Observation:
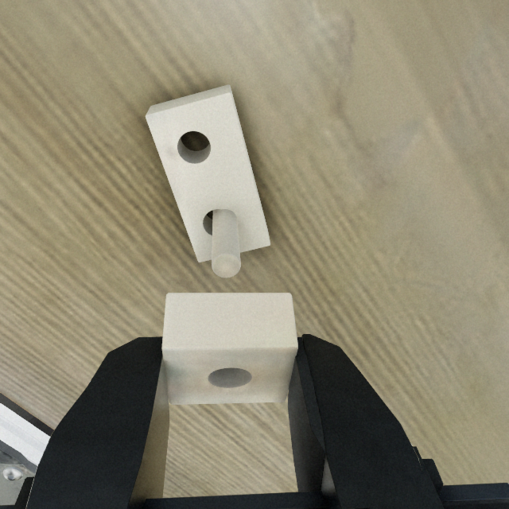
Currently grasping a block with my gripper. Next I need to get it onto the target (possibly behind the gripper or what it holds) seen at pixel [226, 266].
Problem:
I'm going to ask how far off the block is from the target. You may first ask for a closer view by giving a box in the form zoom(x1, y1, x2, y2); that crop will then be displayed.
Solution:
zoom(130, 220, 330, 420)
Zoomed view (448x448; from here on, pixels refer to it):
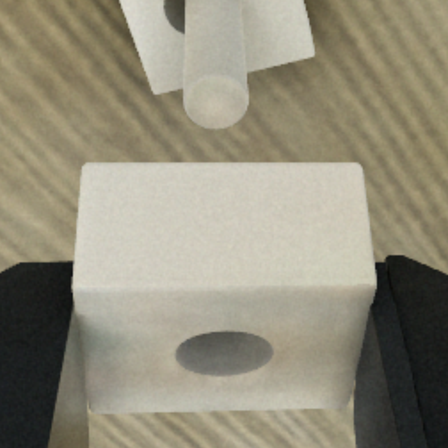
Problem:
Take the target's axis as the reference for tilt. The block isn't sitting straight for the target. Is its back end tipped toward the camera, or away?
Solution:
Away
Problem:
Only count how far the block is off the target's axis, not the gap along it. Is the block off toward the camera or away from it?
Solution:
toward
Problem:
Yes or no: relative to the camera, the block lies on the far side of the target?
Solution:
No
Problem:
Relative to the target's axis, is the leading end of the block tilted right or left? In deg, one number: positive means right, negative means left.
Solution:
+1
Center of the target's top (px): [216, 104]
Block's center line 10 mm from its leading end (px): [222, 312]
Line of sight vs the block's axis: 58°
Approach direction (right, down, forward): [-0.07, -0.49, 0.87]
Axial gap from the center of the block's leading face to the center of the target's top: 30.4 mm
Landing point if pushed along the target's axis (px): [216, 99]
